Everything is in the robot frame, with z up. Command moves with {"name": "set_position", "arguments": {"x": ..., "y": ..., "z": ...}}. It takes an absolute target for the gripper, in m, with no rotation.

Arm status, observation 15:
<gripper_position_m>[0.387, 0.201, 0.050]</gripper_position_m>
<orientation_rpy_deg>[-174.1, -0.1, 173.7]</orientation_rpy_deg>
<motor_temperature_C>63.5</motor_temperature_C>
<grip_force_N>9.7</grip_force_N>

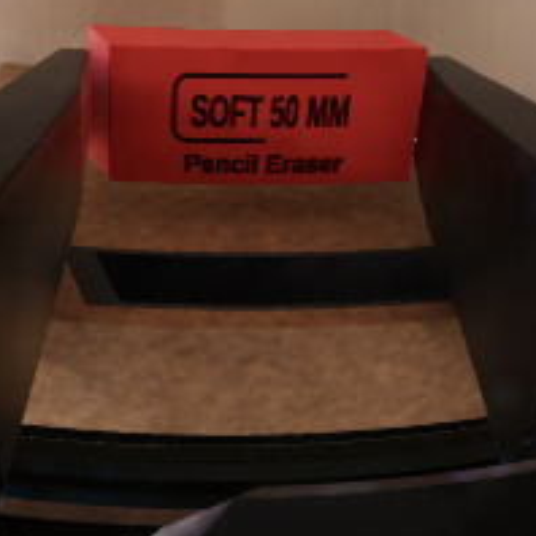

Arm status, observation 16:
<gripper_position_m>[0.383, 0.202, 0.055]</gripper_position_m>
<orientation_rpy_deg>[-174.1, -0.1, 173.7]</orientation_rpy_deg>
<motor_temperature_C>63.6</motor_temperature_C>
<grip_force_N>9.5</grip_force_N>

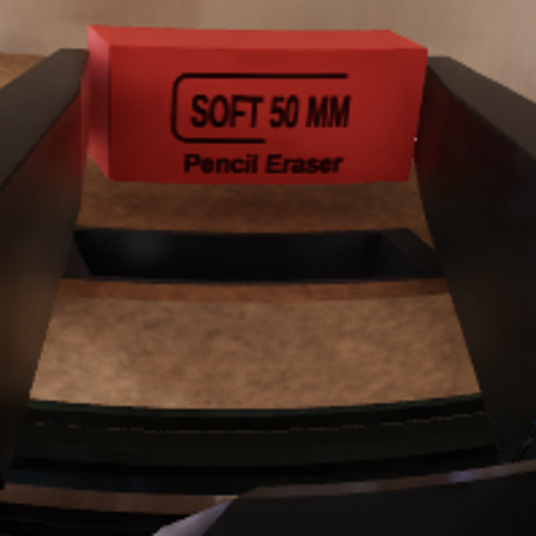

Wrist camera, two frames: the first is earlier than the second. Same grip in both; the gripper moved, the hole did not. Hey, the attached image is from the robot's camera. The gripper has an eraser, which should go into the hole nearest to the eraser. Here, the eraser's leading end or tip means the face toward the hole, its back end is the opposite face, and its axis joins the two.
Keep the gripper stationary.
{"name": "set_position", "arguments": {"x": 0.383, "y": 0.202, "z": 0.055}}
